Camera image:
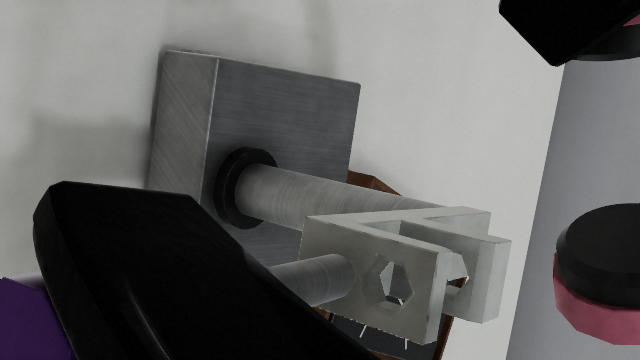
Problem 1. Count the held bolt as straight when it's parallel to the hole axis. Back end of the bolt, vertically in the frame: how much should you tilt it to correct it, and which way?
2°, up
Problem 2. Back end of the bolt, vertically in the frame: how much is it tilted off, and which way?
2°, down
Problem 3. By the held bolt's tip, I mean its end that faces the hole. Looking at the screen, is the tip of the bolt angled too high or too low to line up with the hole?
Too high
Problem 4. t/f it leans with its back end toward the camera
true
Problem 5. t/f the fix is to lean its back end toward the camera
false
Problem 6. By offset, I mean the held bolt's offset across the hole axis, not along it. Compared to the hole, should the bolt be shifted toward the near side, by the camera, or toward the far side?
Toward the near side, 2 mm.
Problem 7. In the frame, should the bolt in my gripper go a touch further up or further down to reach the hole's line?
down
